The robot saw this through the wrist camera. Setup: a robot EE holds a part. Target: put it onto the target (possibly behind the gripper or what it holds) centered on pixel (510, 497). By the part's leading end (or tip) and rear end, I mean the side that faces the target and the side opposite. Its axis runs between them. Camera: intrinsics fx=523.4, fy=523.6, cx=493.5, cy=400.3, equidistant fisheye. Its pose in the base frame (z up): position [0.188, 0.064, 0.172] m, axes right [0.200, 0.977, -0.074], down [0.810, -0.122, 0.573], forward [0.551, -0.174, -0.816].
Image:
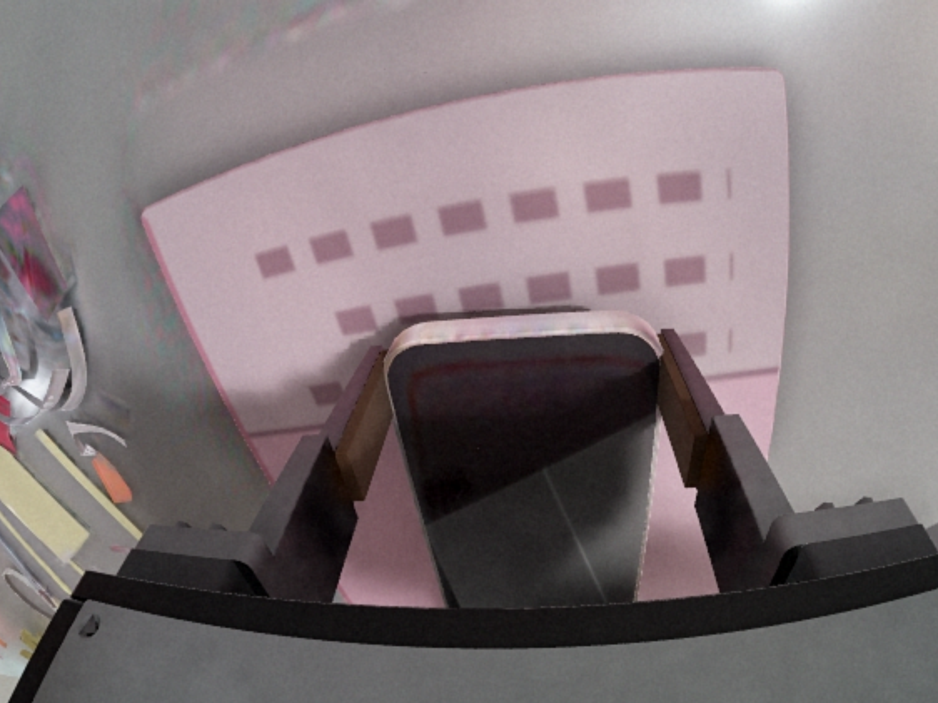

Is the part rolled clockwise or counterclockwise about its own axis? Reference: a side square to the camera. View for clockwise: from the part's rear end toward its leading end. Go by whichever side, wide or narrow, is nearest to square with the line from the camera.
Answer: Counterclockwise

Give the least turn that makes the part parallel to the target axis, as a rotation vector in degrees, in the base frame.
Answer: [1, 2, 0]

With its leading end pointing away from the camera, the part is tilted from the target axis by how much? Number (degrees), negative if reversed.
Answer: 2

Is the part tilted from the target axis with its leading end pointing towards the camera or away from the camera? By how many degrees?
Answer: Away, 2 degrees

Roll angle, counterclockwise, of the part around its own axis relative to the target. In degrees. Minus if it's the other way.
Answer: -5

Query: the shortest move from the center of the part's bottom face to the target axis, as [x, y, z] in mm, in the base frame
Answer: [7.0, -11.9, 0.0]

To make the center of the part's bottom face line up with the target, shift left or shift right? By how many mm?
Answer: Left, 10.3 mm

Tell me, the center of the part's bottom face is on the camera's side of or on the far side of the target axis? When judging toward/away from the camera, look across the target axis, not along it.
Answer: Camera's side

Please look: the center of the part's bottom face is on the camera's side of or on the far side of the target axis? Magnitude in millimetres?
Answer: Camera's side, 9.2 mm

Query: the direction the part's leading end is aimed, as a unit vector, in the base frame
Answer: [0.03, -0.02, -1.00]

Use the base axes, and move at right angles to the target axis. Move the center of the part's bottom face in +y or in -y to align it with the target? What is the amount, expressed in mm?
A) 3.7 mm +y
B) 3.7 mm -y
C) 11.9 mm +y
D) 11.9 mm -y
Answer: D
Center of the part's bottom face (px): (536, 523)
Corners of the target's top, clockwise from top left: (135, 211), (785, 67), (726, 641), (389, 662)
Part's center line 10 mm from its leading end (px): (536, 544)
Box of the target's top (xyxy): [135, 67, 785, 662]
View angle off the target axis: 46 degrees
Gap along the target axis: 21.4 mm
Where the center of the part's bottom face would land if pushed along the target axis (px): (537, 482)
